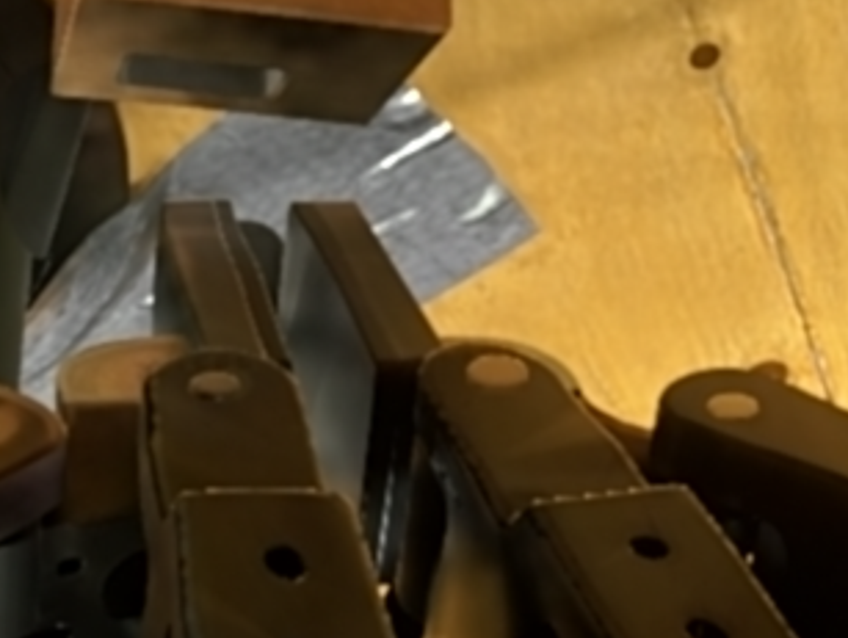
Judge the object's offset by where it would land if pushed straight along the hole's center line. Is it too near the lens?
No
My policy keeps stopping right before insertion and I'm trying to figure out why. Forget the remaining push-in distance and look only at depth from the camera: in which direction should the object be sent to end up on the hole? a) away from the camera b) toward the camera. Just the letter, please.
b
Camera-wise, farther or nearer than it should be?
Farther
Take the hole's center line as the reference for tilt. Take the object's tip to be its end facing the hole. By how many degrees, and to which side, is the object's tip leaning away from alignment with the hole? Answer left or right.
5 degrees, left
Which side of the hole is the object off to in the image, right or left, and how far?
Right, 4.6 mm
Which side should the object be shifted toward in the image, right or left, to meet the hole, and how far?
Left, 4.6 mm
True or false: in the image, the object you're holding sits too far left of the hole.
False
